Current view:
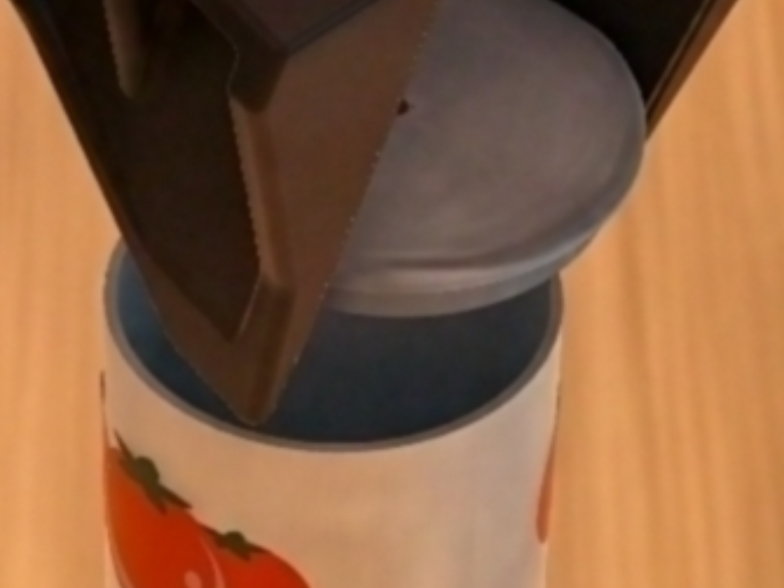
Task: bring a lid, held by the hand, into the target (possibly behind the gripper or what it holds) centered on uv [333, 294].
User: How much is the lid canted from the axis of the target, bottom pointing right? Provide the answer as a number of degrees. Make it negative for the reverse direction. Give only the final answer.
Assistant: 0
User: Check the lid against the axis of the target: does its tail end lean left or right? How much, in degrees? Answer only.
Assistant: 0 deg
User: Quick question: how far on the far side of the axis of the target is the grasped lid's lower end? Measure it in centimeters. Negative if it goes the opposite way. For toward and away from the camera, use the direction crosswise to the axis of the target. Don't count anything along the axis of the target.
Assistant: -0.53
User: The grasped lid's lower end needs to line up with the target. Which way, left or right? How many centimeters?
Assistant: Left, 0.54 cm
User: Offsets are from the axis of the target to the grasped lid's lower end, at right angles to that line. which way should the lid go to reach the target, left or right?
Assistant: left
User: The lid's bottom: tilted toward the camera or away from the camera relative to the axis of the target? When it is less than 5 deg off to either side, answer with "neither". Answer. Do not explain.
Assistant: neither
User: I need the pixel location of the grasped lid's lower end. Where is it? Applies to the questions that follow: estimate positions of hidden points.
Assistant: [394, 170]
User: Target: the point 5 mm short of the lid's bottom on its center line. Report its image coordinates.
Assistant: [395, 129]
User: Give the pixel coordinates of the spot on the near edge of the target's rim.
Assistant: [327, 445]
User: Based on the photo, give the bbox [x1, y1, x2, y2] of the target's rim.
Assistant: [115, 152, 550, 444]
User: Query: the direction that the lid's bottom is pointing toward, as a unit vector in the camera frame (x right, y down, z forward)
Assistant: [-0.01, 0.73, 0.68]
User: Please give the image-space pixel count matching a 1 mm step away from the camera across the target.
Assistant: 6.9
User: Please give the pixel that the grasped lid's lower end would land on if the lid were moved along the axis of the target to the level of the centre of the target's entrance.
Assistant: [388, 333]
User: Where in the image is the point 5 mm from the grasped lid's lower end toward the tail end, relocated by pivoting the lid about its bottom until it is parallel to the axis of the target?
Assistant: [396, 129]
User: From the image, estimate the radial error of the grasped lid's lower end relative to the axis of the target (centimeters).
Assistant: 0.75 cm
